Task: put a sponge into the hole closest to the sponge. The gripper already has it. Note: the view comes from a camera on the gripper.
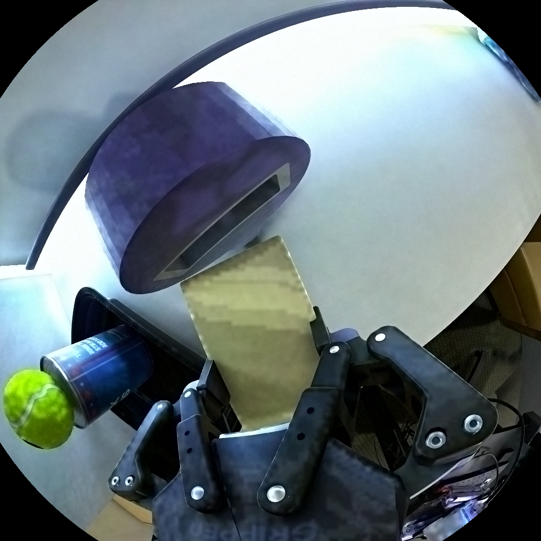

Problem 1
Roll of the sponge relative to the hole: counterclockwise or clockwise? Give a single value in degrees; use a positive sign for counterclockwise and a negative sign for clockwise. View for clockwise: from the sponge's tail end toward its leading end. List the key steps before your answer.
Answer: Across its leading end, its midline runs from (187, 283) to (281, 237)
Matched to the hole, that would run from (188, 283) to (281, 237)
So it's rolled about 0°
Answer: 0

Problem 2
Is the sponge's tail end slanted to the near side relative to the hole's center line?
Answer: yes

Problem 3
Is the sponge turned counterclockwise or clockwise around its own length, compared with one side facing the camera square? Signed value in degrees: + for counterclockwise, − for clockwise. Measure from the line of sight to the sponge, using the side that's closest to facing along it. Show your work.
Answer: Across its leading end, its midline runs from (187, 283) to (281, 237)
Square to the camera, that would run from (181, 282) to (281, 242)
So it's rolled about 16° counterclockwise
Answer: 16

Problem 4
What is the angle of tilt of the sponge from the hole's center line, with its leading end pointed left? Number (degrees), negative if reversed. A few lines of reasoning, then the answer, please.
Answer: Leading end at (231, 261)
50 mm back along its center line: (263, 339)
If it were straight, that would be at (282, 326)
The difference has a component of 22.2 px left
At about 1.66 px/mm, that's 22.2 / 1.66 = 13.4 mm
Its tail end leans asin(13.4 / 50) = 16° that way, so its leading end points right
Answer: -16

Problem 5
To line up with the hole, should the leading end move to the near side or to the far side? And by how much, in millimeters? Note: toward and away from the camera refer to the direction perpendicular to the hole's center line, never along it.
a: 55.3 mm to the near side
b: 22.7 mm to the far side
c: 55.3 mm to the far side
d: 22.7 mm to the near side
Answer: d

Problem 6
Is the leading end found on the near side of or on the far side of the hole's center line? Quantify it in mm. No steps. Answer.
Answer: 22.7 mm to the far side

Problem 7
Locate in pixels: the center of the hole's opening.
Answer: (224, 227)

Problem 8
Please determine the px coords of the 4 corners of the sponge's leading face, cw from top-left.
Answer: (178, 282), (279, 233), (284, 241), (196, 283)

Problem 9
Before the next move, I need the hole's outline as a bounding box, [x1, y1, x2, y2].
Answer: [163, 173, 280, 272]

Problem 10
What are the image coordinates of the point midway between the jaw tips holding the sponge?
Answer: (268, 336)

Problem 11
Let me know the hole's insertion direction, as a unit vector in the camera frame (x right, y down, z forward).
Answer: [-0.62, -0.79, 0.01]

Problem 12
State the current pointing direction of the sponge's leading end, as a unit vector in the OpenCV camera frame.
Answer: [-0.39, -0.91, 0.14]

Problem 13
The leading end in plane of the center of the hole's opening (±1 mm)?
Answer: no

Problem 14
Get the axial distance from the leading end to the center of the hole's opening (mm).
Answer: 13.2

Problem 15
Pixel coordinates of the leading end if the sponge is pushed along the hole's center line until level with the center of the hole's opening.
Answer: (218, 244)

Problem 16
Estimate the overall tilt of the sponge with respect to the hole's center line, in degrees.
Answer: 17
